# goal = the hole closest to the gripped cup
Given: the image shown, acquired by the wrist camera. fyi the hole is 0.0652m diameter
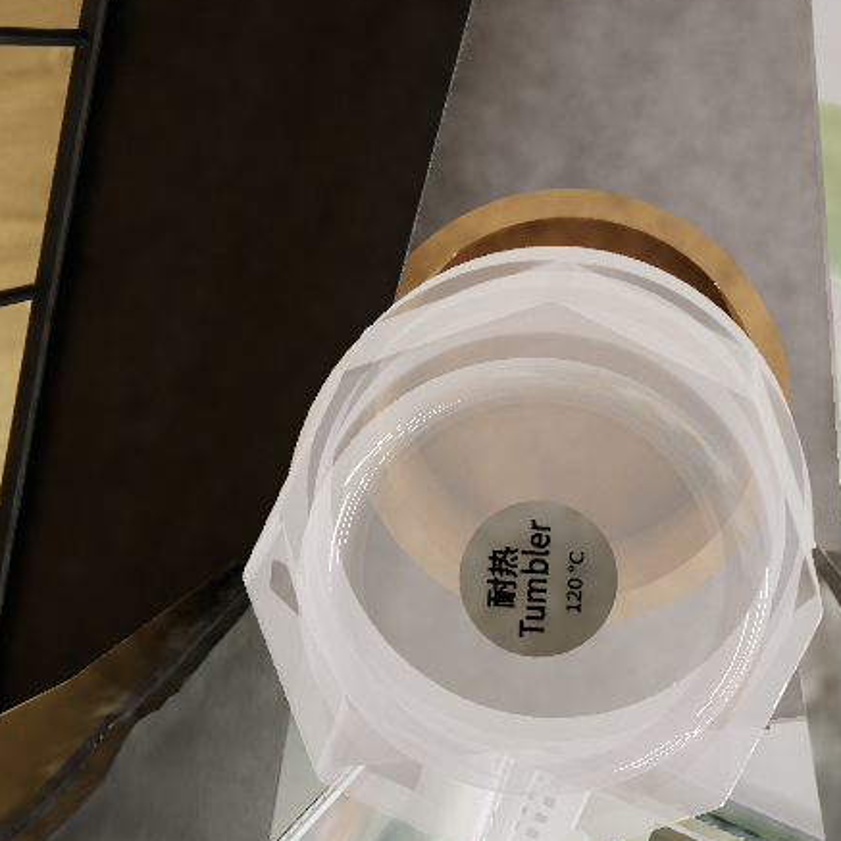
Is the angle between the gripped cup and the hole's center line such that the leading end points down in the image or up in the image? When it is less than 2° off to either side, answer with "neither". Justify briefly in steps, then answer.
Leading end at [556, 498]
50 mm back along its center line: [544, 554]
If it were straight, that would be at [542, 612]
The difference has a component of 56.8 px up in the image
At about 9.9 px/mm, that's 56.8 / 9.9 = 5.7 mm
Its tail end leans asin(5.7 / 50) = 7° that way, so its leading end points down in the image
Final answer: down

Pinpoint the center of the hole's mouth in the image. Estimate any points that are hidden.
[569, 414]

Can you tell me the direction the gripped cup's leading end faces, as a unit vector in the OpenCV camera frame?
[-0.01, -0.13, 0.99]

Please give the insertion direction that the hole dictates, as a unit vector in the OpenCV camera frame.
[-0.01, -0.24, 0.97]

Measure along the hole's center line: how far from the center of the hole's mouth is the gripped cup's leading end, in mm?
Unclear from nearly end-on: roughly 51 to 78 mm. A side view would help.

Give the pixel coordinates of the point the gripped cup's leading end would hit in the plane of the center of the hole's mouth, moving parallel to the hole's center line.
[565, 417]
